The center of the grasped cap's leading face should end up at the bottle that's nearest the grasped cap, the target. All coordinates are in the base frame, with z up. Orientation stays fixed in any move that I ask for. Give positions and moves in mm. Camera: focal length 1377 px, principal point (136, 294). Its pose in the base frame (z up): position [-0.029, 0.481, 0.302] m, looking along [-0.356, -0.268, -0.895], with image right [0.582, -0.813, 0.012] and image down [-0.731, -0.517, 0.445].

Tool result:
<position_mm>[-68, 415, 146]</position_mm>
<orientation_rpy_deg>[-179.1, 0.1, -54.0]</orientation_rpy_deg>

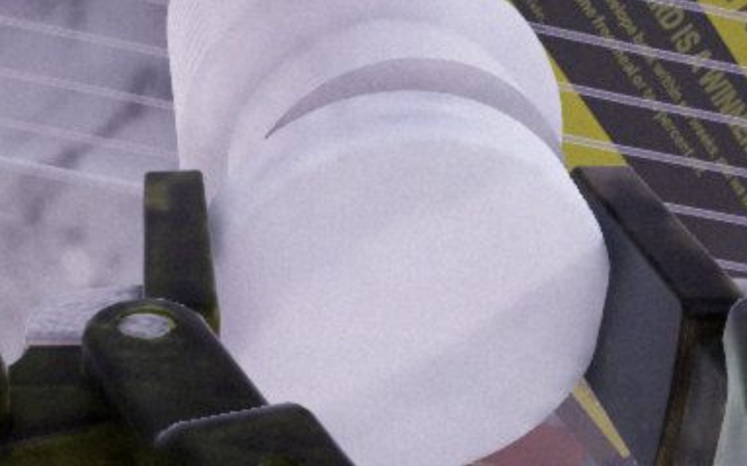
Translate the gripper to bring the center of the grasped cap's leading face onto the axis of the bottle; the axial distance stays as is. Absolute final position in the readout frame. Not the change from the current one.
[-63, 415, 146]
